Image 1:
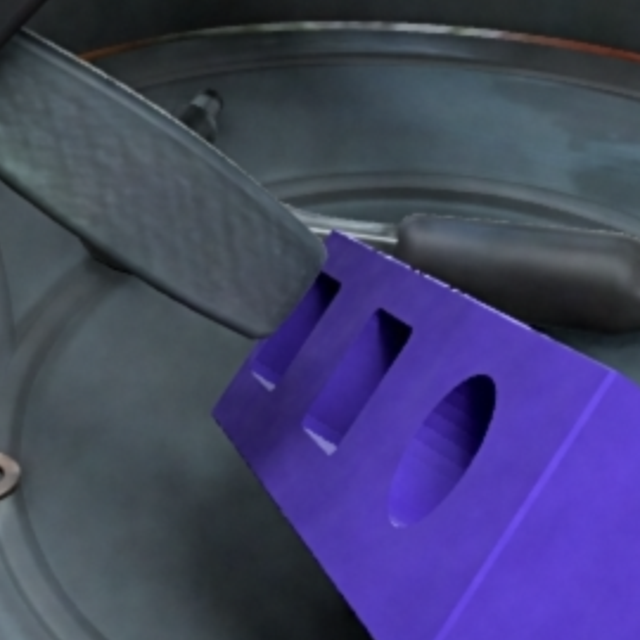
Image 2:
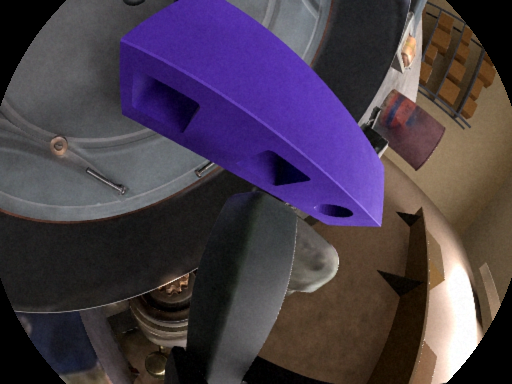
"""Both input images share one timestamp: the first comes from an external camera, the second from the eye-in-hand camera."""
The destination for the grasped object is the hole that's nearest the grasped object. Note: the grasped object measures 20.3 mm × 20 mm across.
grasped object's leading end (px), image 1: [296, 293]
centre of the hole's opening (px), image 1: [355, 378]
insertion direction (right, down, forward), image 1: [0.76, 0.52, 0.40]
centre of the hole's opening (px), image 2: [272, 171]
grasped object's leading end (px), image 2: [264, 199]
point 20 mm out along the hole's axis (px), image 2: [257, 223]
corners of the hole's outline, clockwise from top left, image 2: [235, 163], [269, 148], [312, 180], [274, 186]
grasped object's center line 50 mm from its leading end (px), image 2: [219, 348]
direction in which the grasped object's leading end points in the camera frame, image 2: [0.27, -0.91, 0.31]
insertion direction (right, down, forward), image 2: [0.29, -0.91, 0.29]
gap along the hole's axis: 13.1 mm
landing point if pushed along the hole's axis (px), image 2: [274, 162]
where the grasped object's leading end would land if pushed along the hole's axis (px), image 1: [370, 341]

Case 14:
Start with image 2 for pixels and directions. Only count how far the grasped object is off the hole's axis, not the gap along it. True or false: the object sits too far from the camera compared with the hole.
False

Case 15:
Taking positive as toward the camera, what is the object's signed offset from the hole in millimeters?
+6.9 mm

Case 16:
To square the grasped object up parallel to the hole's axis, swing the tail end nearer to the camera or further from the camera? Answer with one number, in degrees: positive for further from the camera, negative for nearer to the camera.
+1.3

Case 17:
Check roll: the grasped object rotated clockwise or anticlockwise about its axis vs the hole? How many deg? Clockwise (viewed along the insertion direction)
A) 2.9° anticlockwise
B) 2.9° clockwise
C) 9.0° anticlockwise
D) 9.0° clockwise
B

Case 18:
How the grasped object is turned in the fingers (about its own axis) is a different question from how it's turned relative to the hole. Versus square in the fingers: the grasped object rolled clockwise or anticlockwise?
clockwise

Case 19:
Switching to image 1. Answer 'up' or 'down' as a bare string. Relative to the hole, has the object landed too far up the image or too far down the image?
up

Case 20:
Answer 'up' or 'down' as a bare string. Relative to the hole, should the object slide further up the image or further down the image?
down
